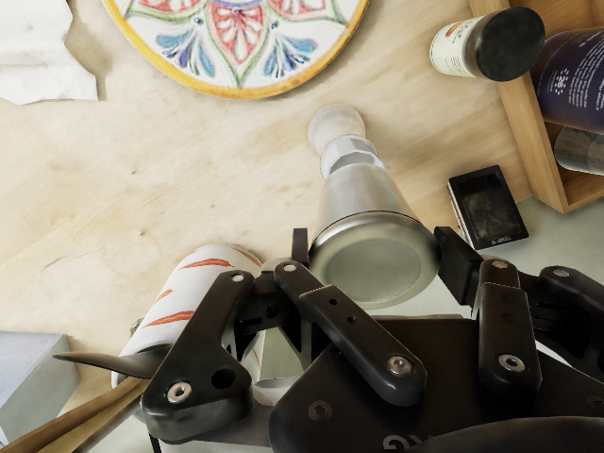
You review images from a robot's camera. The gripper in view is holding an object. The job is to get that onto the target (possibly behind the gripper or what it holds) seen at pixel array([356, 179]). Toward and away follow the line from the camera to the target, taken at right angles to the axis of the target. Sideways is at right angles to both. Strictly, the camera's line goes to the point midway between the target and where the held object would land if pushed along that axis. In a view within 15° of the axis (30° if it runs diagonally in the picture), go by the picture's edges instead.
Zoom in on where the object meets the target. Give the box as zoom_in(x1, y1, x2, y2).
zoom_in(240, 130, 440, 330)
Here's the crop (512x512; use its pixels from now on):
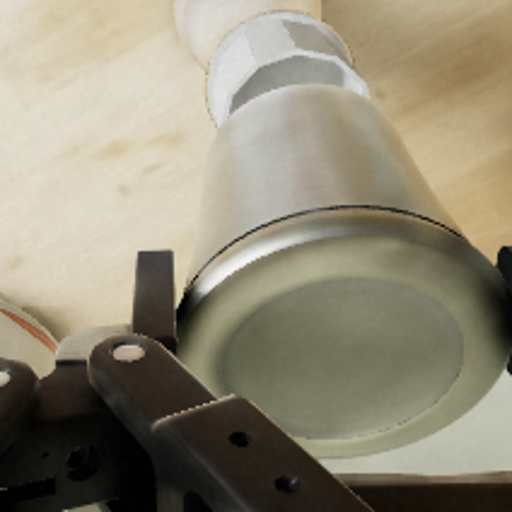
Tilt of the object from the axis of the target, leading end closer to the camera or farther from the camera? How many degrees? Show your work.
If it were straight, the object would be seen about 23° from end-on
It's seen about 36° from end-on
Its tail end leans 36 - 23 = 13° farther from the camera, so its leading end points closer to the camera
=> 13° closer
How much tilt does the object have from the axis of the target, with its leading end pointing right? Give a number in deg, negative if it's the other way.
6
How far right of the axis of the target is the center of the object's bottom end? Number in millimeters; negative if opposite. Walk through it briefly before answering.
Leading end at (302, 169), target at (297, 126)
Gap along the axis ≈ 28.9 mm
Pushed straight on, it lands at (287, 131)
Its miss has a component of 11.5 px left
Scale that way ≈ 3.73 px/mm
Offset = 11.5 / 3.73 = 3.1 mm
=> -3.1
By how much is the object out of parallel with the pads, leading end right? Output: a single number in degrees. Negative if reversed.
1
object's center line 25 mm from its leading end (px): (315, 235)
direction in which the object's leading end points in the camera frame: [0.01, -0.65, 0.76]
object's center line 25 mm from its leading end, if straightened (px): (318, 211)
